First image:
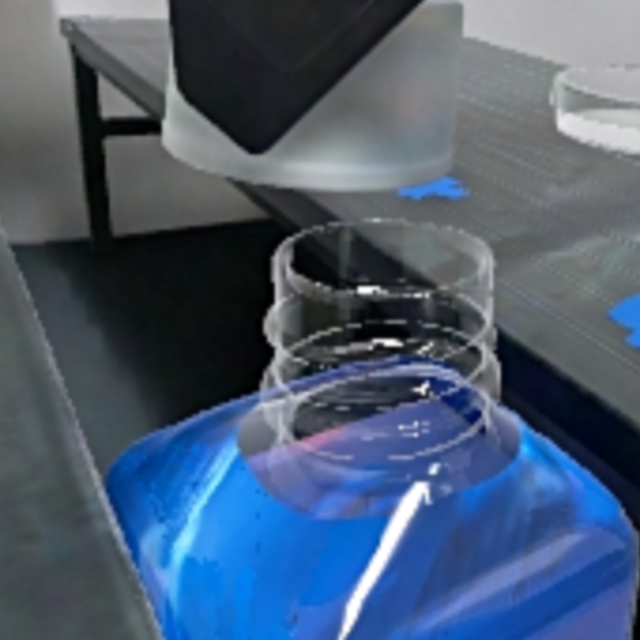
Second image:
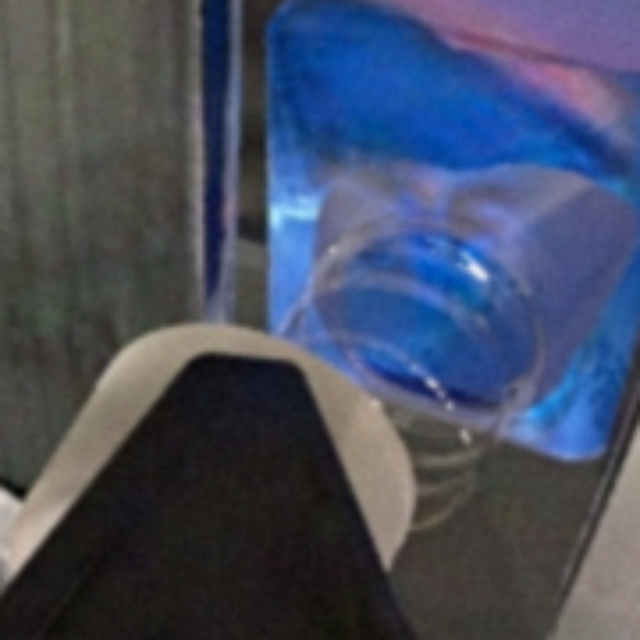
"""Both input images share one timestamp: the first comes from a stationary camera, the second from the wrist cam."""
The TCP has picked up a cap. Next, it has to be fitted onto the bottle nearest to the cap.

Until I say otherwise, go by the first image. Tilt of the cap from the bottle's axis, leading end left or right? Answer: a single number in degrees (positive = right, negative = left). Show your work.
Leading end at x=315, y=152
10 mm back along its center line: x=320, y=86
If it were straight, that would be at x=314, y=86
The difference has a component of 5.8 px right
At about 7.21 px/mm, that's 5.8 / 7.21 = 0.8 mm
Its back end leans asin(0.8 / 10) = 5° that way, so its leading end points left
=> -5
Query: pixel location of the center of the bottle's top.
x=386, y=252
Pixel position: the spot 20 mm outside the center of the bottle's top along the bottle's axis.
x=388, y=127
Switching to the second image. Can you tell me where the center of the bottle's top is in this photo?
x=356, y=443
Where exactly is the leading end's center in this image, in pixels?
x=252, y=459
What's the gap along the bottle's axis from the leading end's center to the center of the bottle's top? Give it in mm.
15.2 mm
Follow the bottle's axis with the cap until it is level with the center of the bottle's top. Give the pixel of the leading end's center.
x=301, y=384
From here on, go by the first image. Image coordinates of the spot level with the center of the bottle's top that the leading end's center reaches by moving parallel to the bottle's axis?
x=316, y=246
